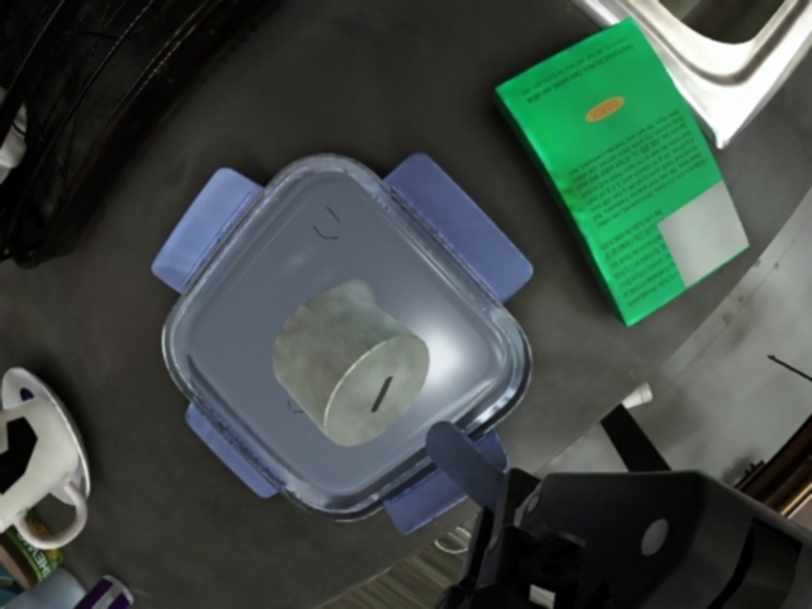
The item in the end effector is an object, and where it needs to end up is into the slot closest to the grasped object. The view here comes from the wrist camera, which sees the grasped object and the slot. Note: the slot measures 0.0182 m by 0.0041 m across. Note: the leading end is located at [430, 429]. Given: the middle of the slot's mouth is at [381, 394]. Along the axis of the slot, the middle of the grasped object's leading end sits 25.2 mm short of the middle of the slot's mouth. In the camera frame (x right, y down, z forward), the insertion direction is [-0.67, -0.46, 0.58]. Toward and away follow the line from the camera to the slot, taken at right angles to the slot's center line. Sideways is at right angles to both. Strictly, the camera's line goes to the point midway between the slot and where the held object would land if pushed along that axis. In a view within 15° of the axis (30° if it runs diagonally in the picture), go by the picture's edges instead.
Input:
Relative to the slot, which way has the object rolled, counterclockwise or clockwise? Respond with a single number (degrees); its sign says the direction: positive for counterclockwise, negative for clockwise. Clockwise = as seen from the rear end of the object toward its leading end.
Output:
-1
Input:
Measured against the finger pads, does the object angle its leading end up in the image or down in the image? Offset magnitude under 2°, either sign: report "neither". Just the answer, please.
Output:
neither
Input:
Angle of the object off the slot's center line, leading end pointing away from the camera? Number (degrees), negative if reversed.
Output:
5
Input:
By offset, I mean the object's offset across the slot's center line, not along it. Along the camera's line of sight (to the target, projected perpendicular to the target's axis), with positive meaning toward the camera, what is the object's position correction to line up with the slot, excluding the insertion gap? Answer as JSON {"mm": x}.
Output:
{"mm": 2.5}
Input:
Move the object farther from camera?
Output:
No
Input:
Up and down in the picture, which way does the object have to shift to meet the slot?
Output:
Down
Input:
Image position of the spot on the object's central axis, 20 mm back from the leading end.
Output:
[465, 463]
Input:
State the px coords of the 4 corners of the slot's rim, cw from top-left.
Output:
[387, 376], [393, 376], [376, 411], [369, 412]
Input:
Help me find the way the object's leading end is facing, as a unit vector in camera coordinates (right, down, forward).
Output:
[-0.61, -0.45, 0.65]
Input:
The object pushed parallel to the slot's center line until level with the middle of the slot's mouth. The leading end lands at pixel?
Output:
[387, 392]
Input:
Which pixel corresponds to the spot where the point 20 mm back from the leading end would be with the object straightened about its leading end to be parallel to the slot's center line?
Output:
[468, 461]
